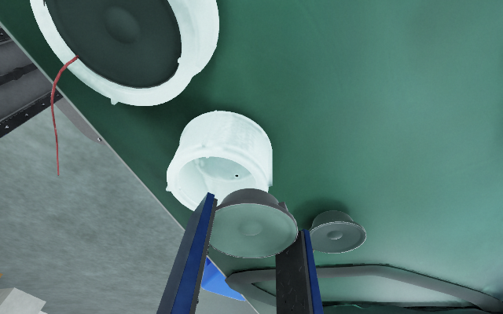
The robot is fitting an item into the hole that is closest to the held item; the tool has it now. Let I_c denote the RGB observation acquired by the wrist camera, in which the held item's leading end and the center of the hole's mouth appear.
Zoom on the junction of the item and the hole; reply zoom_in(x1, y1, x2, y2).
zoom_in(120, 64, 370, 314)
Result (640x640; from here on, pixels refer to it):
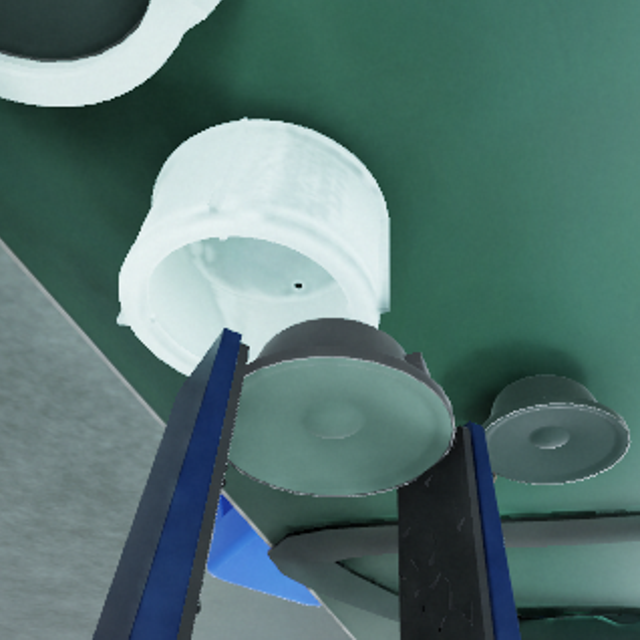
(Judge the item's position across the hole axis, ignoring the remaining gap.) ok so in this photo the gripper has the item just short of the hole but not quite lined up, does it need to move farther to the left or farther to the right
farther to the left
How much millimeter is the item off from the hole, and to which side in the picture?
21.7 mm to the right
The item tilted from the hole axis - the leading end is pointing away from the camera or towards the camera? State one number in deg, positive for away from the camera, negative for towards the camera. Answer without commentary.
1
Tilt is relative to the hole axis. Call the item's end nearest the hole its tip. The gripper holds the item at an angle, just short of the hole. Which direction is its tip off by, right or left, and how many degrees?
Left, 2 degrees
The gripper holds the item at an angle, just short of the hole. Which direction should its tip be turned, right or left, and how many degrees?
Right, 2 degrees
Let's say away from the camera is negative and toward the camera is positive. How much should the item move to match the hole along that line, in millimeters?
+2.0 mm
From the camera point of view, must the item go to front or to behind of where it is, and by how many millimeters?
To front, 2.0 mm
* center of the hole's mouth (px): x=248, y=317
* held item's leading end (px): x=333, y=362
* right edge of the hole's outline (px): x=350, y=333
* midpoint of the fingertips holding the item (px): x=332, y=413
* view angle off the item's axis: 51 degrees
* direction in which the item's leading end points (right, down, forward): [0.02, -0.63, 0.78]
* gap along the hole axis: 7.8 mm
